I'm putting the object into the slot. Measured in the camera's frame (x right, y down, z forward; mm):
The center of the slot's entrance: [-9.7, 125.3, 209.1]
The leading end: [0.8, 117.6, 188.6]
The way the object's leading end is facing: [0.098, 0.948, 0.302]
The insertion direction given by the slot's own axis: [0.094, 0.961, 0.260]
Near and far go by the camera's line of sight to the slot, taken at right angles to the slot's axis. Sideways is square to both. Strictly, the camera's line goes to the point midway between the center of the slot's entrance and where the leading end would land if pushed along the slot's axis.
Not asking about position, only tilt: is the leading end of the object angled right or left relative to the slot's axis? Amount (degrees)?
Right, 0.5°
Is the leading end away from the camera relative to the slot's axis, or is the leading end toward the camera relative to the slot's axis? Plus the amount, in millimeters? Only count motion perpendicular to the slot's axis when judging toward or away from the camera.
Toward, 19 mm
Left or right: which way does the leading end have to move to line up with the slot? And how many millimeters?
Left, 9 mm
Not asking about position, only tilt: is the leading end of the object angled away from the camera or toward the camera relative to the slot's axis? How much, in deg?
Away, 2.5°
